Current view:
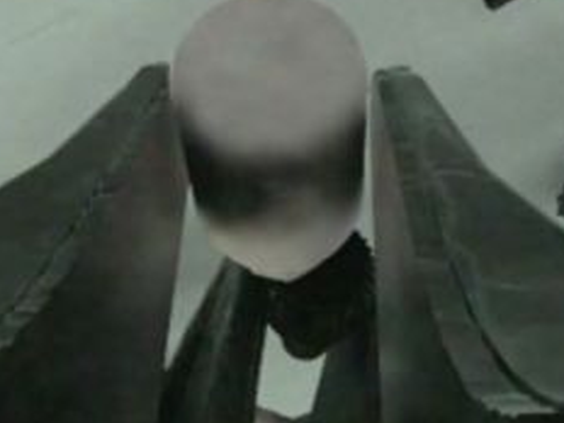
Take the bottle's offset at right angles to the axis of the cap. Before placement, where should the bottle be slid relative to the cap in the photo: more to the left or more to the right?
It should be slid more to the right.
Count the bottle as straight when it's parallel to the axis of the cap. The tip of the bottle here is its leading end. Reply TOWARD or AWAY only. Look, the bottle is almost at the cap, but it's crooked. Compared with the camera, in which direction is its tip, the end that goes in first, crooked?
AWAY
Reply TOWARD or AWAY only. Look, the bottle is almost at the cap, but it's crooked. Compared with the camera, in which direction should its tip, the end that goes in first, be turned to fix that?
TOWARD
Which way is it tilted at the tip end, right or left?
right
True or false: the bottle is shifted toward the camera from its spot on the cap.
True
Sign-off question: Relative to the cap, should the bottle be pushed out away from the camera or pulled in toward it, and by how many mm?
Out away from the camera, 2.9 mm
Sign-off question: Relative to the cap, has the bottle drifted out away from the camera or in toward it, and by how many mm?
In toward the camera, 2.9 mm
